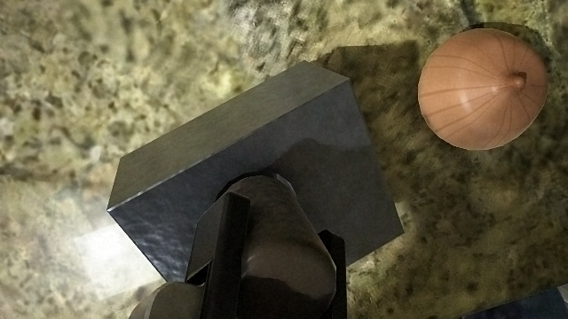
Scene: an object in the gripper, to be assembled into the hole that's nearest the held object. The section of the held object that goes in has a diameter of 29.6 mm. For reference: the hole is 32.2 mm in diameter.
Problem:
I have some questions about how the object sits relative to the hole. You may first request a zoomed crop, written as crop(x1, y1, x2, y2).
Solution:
crop(160, 99, 380, 319)
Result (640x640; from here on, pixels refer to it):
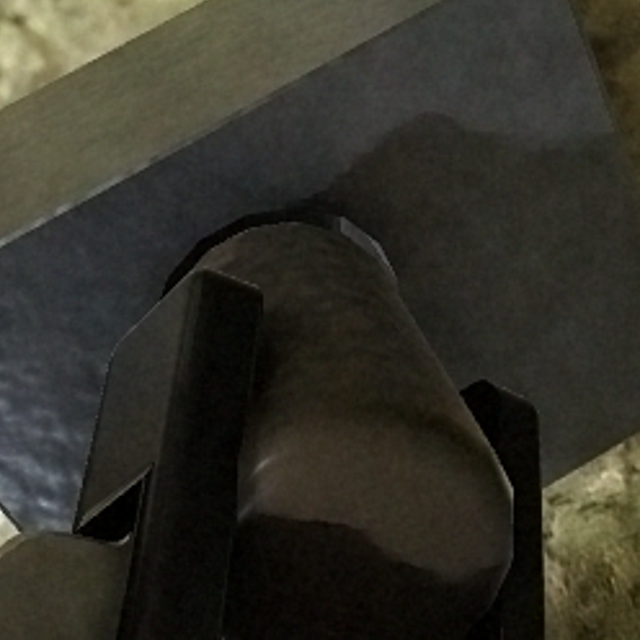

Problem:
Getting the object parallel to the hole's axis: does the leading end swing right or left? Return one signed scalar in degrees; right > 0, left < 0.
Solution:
-2

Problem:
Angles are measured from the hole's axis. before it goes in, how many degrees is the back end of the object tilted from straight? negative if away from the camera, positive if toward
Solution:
+3°

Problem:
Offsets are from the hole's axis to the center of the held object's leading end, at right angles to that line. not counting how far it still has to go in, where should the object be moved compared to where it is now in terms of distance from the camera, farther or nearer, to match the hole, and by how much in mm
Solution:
farther, 2 mm

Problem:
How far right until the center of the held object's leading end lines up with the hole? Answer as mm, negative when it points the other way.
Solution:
0
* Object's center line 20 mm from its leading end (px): (309,403)
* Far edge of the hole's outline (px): (322,417)
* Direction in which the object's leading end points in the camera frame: [-0.24, -0.34, 0.91]
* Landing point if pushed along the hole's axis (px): (274,312)
